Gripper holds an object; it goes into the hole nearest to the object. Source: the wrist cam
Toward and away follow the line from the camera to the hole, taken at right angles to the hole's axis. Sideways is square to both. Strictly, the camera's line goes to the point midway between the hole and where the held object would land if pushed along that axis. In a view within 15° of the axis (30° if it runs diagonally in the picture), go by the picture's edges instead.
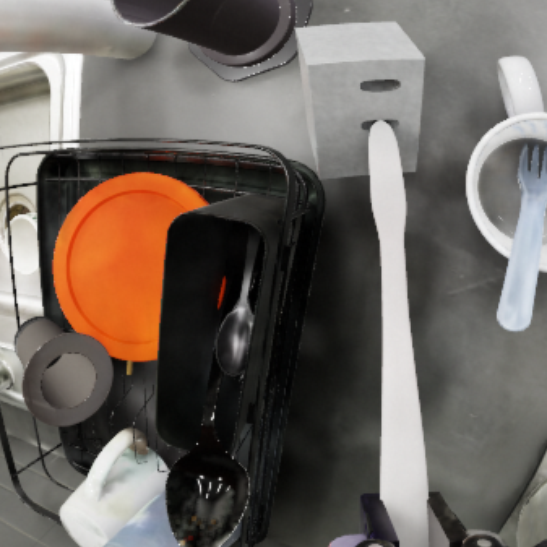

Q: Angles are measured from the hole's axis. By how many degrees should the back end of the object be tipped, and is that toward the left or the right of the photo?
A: 9°, toward the right.

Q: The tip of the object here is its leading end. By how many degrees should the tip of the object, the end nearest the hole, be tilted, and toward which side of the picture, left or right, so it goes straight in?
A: 9° to the left

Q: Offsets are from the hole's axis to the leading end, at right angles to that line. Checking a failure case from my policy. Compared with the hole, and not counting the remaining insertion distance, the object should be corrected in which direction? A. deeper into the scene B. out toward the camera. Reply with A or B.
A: A

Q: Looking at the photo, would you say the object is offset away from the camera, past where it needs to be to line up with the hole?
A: No

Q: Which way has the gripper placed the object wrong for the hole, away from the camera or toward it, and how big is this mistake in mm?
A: Toward the camera, 3.9 mm.

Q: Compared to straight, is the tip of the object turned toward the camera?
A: Yes

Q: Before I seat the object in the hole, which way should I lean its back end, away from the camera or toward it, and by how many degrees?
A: Toward the camera, by 3 degrees.
